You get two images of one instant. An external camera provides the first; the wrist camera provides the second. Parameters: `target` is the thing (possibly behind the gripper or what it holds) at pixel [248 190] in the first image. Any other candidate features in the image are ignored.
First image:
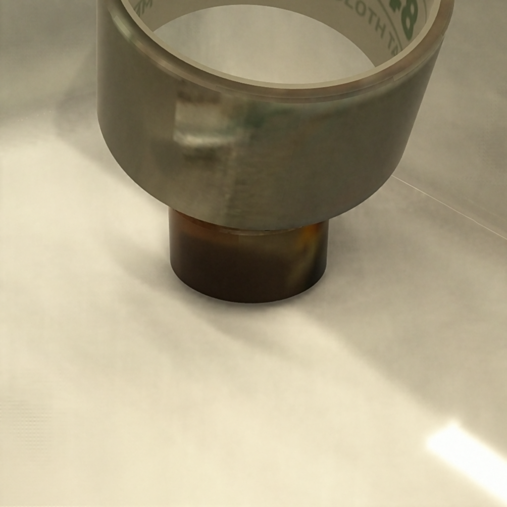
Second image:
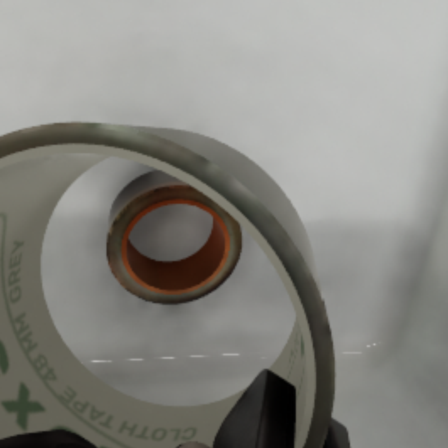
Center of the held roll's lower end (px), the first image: [255, 102]
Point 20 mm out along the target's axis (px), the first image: [249, 128]
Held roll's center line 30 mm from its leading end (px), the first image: [269, 20]
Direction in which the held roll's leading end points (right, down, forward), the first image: [-0.12, 0.57, 0.81]
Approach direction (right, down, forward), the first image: [-0.01, 0.84, 0.54]
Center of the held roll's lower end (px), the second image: [167, 283]
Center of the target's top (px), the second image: [177, 248]
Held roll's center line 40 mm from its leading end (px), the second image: [113, 349]
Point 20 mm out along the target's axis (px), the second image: [184, 274]
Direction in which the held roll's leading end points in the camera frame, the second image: [0.09, -0.18, 0.98]
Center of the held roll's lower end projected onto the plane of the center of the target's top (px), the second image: [158, 239]
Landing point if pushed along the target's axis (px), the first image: [253, 202]

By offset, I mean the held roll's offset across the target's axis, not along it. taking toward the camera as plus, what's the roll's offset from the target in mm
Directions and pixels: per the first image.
+7.3 mm

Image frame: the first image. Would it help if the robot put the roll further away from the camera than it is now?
Yes

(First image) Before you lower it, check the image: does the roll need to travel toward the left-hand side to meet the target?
Yes

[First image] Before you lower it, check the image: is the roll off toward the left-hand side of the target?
No

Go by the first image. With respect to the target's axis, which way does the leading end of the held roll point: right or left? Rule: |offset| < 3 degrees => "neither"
Left

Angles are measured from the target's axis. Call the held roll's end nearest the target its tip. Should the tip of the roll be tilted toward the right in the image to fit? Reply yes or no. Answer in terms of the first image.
yes

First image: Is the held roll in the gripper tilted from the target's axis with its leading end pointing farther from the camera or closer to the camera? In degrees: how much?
Farther, 22 degrees

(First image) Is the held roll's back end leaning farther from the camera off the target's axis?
No
